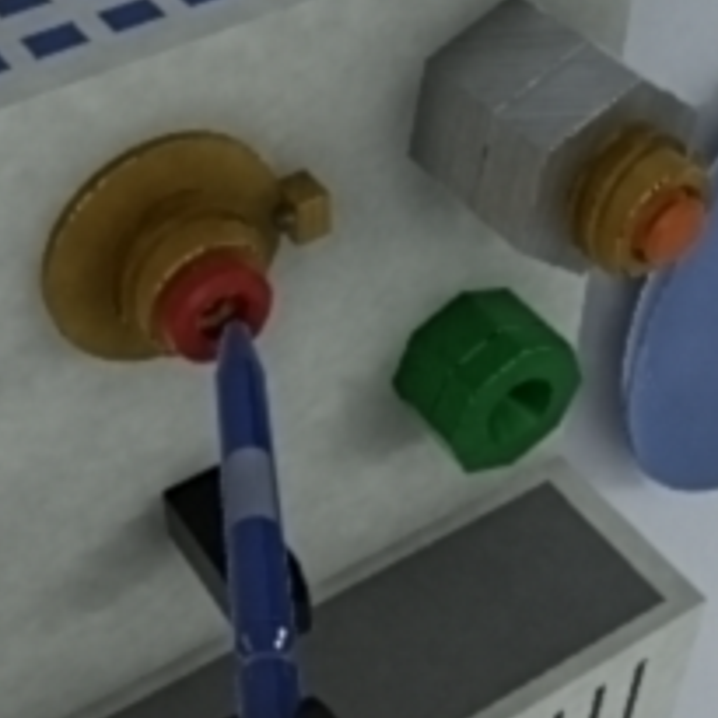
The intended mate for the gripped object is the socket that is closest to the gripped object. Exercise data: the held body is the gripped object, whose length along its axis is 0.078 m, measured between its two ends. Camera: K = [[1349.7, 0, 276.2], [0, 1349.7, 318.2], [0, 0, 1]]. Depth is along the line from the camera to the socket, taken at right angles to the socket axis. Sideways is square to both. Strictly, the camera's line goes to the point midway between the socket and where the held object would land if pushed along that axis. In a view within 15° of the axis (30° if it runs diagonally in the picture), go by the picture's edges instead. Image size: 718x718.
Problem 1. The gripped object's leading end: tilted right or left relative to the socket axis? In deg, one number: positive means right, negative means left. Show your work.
Leading end at [235, 327]
50 mm back along its center line: [260, 593]
If it were straight, that would be at [424, 548]
The difference has a component of 152.3 px left
At about 7.75 px/mm, that's 152.3 / 7.75 = 19.7 mm
Its tail end leans asin(19.7 / 50) = 23° that way, so its leading end points right
Final answer: 23
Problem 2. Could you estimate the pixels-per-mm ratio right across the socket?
6.4
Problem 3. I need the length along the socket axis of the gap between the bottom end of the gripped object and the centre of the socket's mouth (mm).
2.0 mm
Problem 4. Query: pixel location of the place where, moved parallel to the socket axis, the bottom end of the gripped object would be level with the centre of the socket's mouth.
[229, 319]
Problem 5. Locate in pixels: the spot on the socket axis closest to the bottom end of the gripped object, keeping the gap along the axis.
[233, 329]
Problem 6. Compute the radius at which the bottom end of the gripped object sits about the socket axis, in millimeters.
0.4 mm
